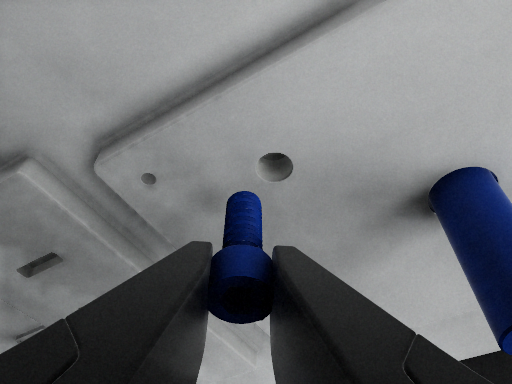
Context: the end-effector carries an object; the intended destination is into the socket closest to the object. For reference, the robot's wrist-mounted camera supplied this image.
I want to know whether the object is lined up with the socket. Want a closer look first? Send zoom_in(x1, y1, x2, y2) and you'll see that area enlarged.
zoom_in(140, 70, 380, 310)
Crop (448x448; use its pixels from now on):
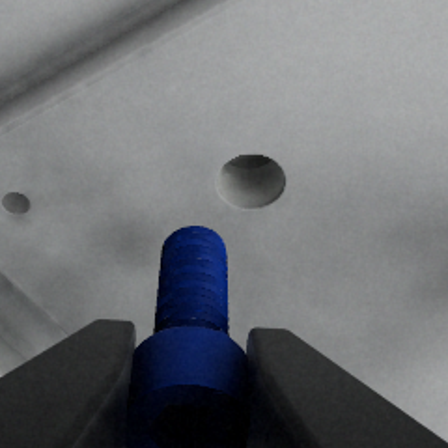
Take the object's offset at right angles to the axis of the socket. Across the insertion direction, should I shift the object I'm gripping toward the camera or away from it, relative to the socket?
I should shift it toward the camera.
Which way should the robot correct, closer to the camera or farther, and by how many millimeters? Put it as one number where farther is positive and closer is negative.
-2 mm
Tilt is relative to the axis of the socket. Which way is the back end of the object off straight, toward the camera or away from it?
Toward the camera, by 6°.
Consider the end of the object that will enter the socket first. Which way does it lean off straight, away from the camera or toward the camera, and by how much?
Away from the camera, 6°
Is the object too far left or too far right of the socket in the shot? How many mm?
Left, 7 mm
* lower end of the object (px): [194, 252]
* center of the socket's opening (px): [251, 183]
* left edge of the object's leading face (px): [161, 252]
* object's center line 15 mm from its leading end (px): [191, 335]
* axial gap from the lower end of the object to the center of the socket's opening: 11 mm
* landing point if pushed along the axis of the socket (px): [196, 195]
